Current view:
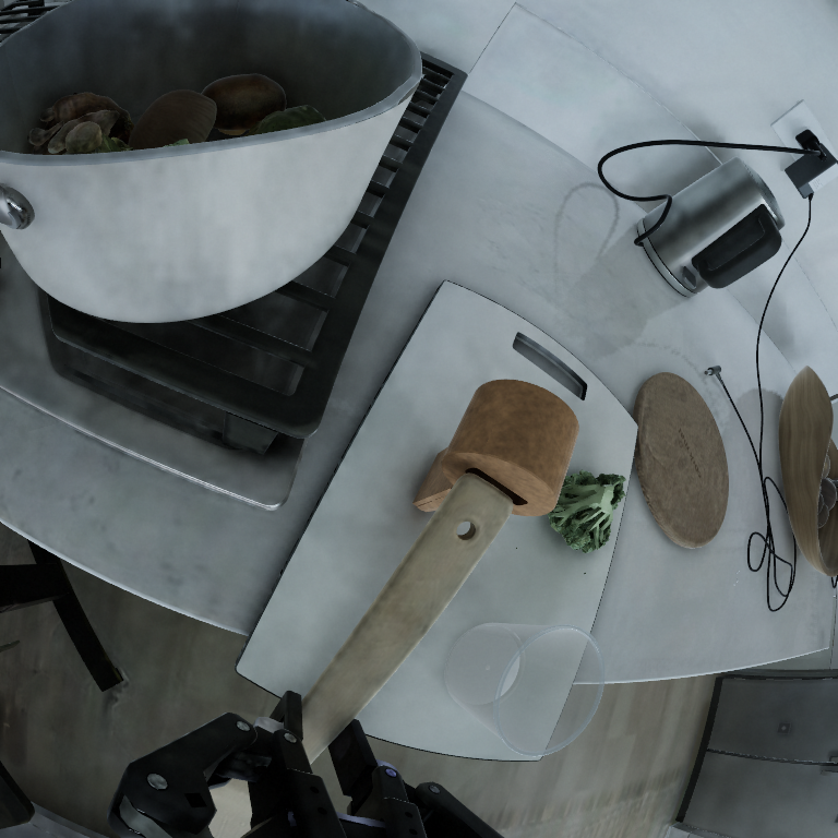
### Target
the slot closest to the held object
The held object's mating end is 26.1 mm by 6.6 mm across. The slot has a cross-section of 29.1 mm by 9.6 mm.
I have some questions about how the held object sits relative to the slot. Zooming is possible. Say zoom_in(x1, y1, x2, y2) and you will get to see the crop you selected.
zoom_in(300, 420, 650, 770)
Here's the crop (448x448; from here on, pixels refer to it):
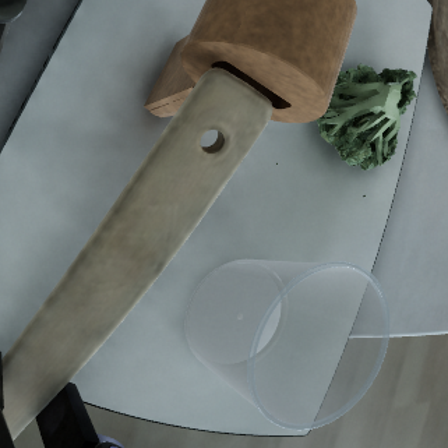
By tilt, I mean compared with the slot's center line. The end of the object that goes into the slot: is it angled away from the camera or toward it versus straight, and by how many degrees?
Toward the camera, 21.6°
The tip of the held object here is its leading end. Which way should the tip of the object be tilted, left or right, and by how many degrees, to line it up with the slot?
Left, 10.6 degrees
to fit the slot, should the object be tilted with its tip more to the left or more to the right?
left
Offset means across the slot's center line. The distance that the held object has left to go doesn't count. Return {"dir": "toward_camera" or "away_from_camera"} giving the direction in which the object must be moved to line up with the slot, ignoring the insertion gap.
{"dir": "away_from_camera"}
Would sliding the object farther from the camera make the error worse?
No
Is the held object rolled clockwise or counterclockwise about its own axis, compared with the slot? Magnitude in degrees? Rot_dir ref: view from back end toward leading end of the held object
clockwise, 0.7°
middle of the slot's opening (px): x=251, y=86
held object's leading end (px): x=246, y=83
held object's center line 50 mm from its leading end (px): x=154, y=216
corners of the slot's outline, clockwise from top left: x=207, y=65, x=223, y=59, x=294, y=106, x=277, y=110
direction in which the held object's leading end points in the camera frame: [0.56, -0.83, 0.06]
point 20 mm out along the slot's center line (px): x=227, y=142
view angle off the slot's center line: 67.0°
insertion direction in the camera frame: [0.43, -0.78, 0.45]
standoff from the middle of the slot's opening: 2.0 mm
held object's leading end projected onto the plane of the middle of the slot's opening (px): x=249, y=77
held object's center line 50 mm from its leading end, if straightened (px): x=177, y=236
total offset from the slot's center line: 5.9 mm
